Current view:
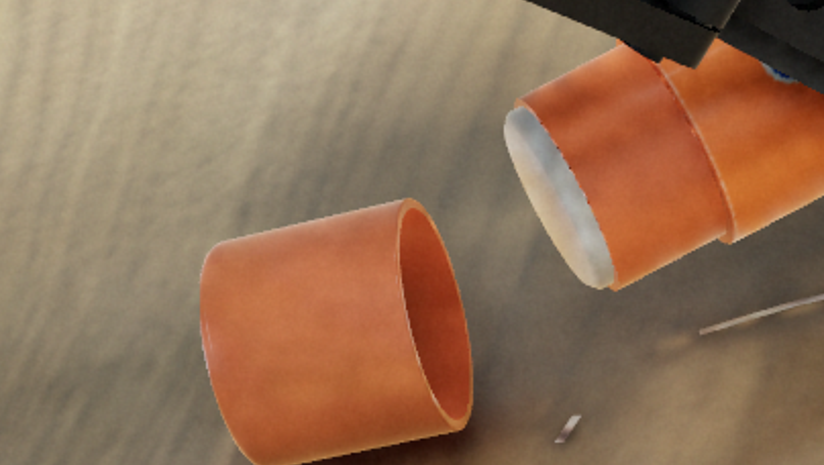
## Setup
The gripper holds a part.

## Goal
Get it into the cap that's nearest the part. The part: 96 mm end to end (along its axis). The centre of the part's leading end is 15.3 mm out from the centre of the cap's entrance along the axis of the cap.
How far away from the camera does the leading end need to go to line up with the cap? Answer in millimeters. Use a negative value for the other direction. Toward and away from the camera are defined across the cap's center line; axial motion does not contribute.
-1.6

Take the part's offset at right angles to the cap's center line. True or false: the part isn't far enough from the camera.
False

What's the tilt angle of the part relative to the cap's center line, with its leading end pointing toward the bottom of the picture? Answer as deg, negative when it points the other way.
14.9

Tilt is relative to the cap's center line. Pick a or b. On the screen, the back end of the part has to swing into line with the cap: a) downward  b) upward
a

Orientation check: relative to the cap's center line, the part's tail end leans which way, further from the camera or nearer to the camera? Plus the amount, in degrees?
Further, 21.4°

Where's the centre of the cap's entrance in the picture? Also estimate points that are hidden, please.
(435, 313)

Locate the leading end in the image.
(547, 204)

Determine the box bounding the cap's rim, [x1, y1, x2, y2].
[399, 208, 470, 420]

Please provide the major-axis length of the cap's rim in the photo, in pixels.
216 px

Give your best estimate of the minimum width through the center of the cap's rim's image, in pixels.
54 px

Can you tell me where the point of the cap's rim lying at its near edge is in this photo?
(408, 320)

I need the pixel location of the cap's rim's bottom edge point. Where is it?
(459, 420)

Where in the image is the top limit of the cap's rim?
(411, 207)

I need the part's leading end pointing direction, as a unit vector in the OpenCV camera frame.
[-0.88, 0.46, -0.08]

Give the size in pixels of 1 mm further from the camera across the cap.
2.2

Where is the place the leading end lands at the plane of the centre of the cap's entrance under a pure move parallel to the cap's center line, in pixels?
(421, 233)

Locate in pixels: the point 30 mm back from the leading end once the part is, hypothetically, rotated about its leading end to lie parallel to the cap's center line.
(801, 147)

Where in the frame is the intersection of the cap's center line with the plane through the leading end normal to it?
(562, 285)
